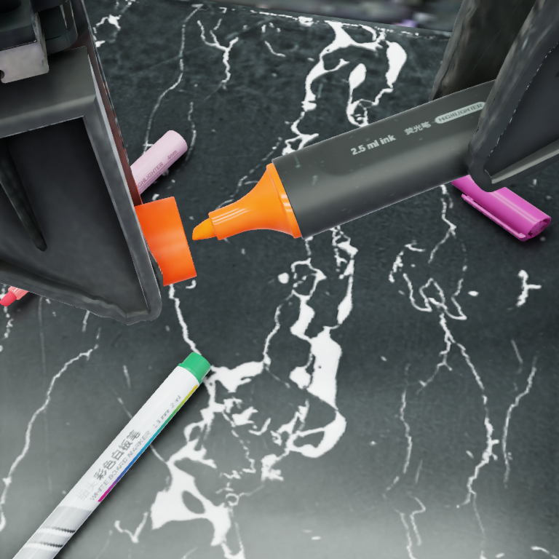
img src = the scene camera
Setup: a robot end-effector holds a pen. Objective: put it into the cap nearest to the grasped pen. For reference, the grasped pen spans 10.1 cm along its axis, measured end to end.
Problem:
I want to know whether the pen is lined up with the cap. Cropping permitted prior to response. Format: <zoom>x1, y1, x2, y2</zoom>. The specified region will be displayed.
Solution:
<zoom>140, 150, 280, 290</zoom>
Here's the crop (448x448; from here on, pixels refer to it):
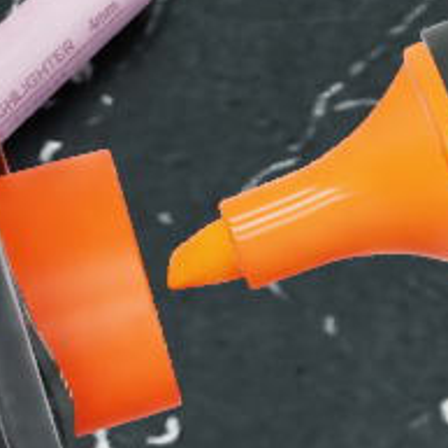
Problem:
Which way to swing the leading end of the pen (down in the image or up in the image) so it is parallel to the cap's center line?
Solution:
up
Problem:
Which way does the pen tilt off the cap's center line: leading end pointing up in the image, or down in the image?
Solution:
down
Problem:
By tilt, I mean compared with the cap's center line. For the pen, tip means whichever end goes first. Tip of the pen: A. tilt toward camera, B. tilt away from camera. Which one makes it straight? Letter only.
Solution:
A
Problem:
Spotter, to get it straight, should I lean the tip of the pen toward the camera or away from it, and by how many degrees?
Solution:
Toward the camera, 5°
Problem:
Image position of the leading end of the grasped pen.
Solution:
(164, 273)
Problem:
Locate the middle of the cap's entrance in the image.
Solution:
(144, 274)
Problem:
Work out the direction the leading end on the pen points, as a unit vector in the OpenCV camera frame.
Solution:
[-0.94, 0.35, 0.00]
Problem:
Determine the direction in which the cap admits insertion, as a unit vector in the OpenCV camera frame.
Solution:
[-0.96, 0.27, -0.08]
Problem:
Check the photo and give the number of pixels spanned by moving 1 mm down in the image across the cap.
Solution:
12.0
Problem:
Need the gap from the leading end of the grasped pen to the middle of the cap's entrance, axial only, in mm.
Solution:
1.6 mm
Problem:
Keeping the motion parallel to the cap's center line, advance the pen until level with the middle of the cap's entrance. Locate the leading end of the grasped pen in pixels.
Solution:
(145, 279)
